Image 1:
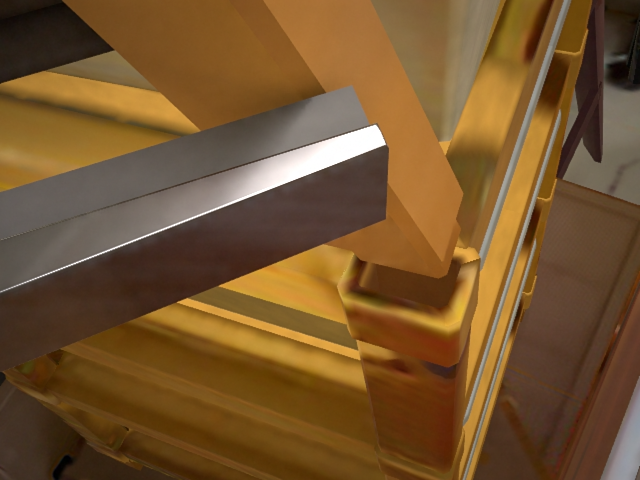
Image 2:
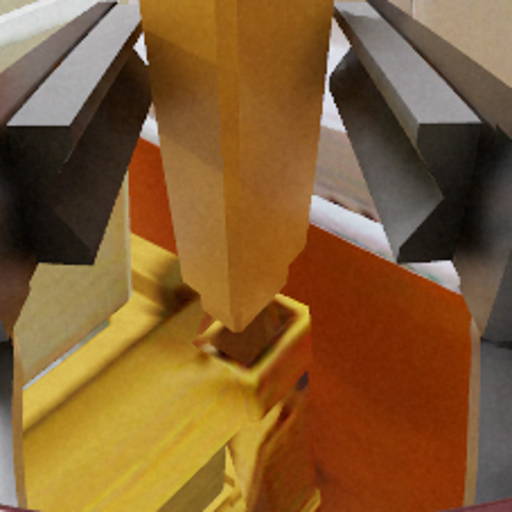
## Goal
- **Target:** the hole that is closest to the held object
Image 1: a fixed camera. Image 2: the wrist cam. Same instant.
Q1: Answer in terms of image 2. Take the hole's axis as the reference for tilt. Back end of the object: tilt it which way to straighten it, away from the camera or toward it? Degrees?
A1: Away from the camera, 16.5°
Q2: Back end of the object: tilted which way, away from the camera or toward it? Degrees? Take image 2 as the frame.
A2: Toward the camera, 16.5°
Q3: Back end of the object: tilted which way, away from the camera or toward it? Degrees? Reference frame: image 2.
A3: Toward the camera, 16.5°
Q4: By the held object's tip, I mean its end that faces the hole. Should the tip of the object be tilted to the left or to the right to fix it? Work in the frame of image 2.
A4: The tip should be tilted to the right.
